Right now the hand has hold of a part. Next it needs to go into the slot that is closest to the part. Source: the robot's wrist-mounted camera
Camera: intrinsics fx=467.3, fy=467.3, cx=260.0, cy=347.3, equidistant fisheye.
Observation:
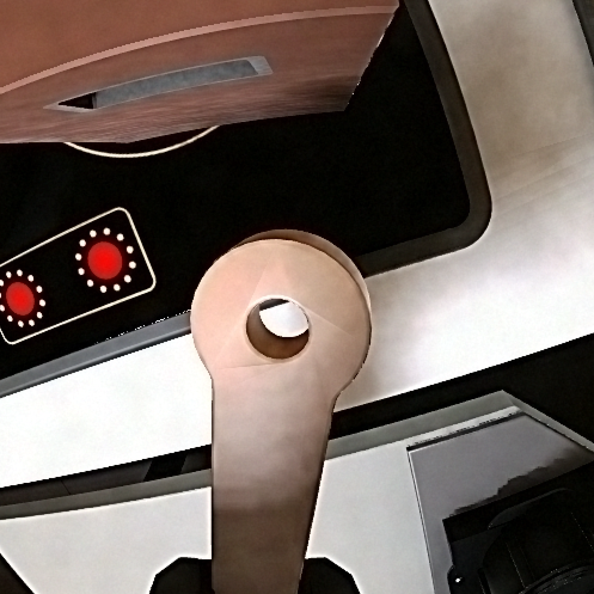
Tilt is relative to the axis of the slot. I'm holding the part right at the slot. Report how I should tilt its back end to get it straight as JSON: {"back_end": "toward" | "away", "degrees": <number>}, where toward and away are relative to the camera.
{"back_end": "toward", "degrees": 2}
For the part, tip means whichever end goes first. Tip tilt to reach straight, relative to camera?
2° away from the camera.
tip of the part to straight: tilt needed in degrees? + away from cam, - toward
+2°
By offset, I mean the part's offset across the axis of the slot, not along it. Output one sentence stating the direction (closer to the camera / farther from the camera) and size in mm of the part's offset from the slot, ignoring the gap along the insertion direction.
The part is 9 mm closer to the camera.
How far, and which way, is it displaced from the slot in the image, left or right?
14 mm right
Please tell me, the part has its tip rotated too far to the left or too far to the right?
Too far to the right.
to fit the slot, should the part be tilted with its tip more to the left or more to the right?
left
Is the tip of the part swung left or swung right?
It's swung right.
